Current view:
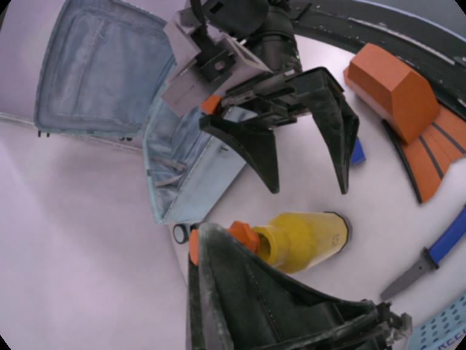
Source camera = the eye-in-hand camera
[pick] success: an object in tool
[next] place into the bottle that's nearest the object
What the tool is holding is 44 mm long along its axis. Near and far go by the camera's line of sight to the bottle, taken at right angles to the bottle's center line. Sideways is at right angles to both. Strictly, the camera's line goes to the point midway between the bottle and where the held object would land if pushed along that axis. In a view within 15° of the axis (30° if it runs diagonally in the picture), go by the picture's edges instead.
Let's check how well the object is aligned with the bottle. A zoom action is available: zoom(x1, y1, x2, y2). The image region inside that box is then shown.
zoom(160, 200, 280, 320)
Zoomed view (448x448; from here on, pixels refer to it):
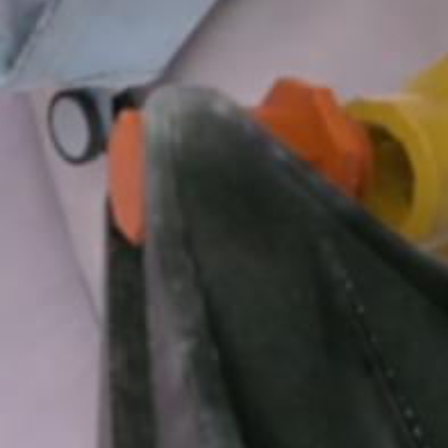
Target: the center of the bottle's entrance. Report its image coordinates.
[364, 182]
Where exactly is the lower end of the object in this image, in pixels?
[344, 159]
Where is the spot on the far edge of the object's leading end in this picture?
[316, 164]
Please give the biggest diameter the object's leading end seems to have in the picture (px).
103 px
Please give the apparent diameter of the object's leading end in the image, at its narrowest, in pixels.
60 px
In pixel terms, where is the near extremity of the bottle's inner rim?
[413, 176]
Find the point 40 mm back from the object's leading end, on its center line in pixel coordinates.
[149, 176]
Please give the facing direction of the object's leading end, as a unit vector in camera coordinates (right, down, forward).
[0.87, 0.09, 0.48]
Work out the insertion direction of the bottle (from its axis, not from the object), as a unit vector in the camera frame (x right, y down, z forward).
[0.73, 0.17, 0.66]
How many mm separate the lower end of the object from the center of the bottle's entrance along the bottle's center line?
5.0 mm
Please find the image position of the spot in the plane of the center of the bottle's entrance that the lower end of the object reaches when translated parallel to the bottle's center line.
[360, 157]
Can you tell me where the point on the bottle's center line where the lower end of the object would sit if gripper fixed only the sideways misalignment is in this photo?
[348, 185]
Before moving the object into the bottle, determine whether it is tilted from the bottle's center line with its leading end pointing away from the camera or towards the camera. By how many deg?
Towards, 14 deg
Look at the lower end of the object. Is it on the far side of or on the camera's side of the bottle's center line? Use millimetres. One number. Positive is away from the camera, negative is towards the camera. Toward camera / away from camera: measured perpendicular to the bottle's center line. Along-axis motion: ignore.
0.1
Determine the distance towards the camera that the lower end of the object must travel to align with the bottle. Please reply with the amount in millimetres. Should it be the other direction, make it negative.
0.1
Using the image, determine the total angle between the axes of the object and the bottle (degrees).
14 deg
